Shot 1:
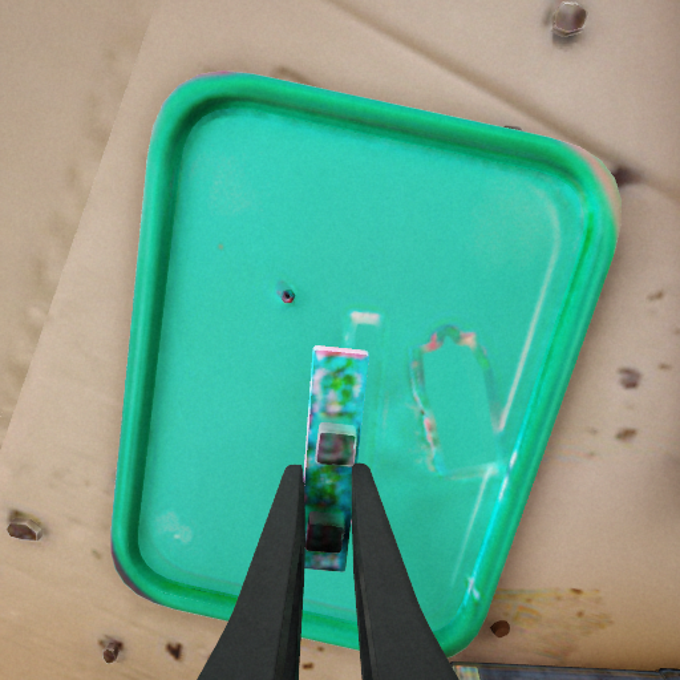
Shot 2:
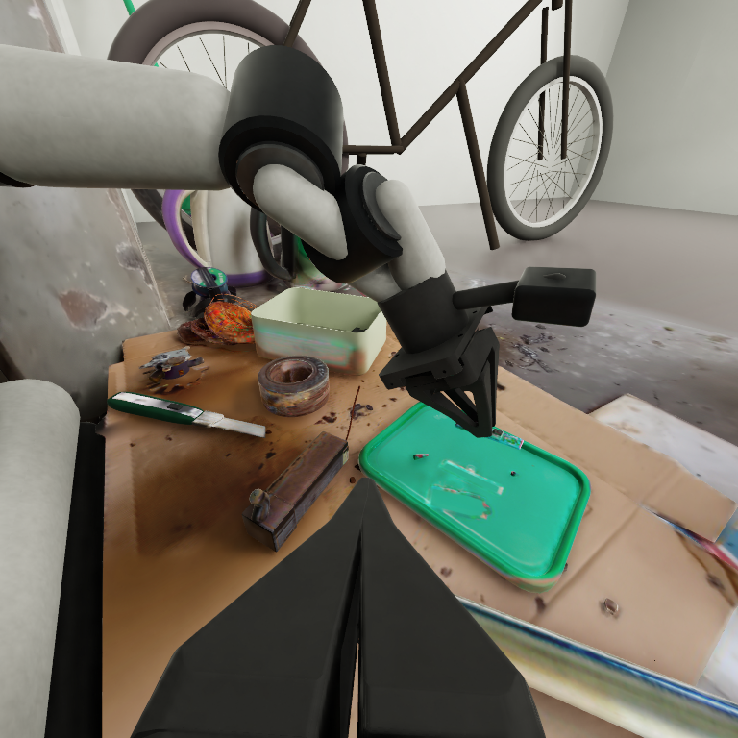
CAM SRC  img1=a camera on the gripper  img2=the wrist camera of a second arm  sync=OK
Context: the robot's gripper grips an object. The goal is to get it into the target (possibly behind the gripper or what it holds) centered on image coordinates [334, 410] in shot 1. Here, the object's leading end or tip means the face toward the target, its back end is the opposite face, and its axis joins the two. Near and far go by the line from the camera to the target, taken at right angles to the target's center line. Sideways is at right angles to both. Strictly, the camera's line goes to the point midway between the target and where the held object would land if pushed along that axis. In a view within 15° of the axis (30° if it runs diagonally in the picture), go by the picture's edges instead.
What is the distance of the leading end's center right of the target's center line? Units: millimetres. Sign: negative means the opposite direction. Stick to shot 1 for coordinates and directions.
+1.5
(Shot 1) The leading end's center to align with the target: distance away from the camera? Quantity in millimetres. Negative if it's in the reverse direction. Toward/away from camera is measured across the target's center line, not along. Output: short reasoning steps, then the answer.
Shot 1: leading end at (330, 465), target at (334, 410)
Shot 2: leading end at (487, 433), target at (470, 466)
Let g be the gap along the axis, d the offset away from shot 1's camera, and s the offset to the right in shot 1
s ≈ 1.5 mm
In shot 1 it looks 12.3 mm out along the axis: 0.38 g + 0.92 d - 0.01 s = 12.3
In shot 2 it looks 31.5 mm out along the axis: 0.7 g + 0.16 d - 0.7 s = 31.5
Solving: g = 48.0 mm, d = -6.4 mm
=> +6.4
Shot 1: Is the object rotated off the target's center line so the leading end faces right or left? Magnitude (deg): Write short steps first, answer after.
Leading end at (330, 465)
10 mm back along its center line: (330, 493)
If it were straight, that would be at (326, 490)
The difference has a component of 4.6 px right
At about 4.87 px/mm, that's 4.6 / 4.87 = 0.9 mm
Its back end leans asin(0.9 / 10) = 5° that way, so its leading end points left
=> 5 degrees left
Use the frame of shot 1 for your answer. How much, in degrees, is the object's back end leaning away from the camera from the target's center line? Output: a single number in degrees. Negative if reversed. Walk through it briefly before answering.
If it were straight, the object would be seen about 29° from end-on
It's seen about 34° from end-on
Its back end leans 34 - 29 = 5° away from the camera, so its leading end points toward the camera
=> +5
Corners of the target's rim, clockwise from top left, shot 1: (175, 82), (619, 176), (454, 659), (120, 585)
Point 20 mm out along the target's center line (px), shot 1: (329, 436)
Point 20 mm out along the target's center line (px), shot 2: (474, 451)
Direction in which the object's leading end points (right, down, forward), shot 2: [0.09, 0.82, 0.56]
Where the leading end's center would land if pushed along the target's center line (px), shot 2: (476, 470)
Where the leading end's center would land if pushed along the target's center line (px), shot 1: (341, 392)
